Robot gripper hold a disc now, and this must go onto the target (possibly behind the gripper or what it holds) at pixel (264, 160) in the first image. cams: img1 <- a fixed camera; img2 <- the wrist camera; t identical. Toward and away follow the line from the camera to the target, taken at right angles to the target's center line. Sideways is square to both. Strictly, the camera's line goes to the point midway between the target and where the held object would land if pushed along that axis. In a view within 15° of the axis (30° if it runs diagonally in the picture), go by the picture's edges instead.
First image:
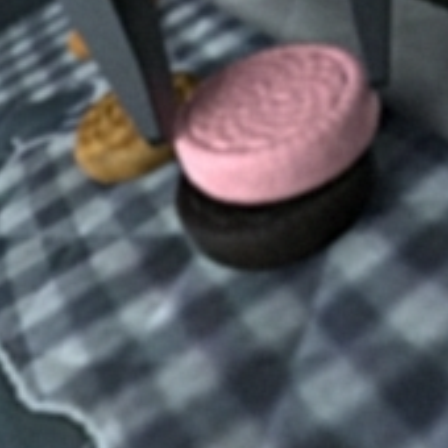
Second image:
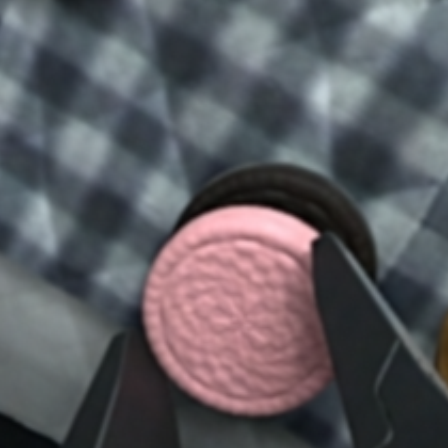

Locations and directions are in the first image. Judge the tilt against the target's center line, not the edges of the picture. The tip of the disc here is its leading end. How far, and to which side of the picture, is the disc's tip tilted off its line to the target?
4° to the left
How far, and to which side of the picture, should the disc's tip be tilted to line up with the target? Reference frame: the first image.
4° to the right
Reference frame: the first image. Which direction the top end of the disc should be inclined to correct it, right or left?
It should be inclined to the left.
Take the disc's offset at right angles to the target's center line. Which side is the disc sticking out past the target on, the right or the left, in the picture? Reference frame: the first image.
right
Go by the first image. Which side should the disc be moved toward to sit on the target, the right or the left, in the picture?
left
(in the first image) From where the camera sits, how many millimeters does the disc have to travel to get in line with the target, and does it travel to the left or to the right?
5.1 mm, to the left
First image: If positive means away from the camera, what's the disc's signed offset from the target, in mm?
+1.7 mm
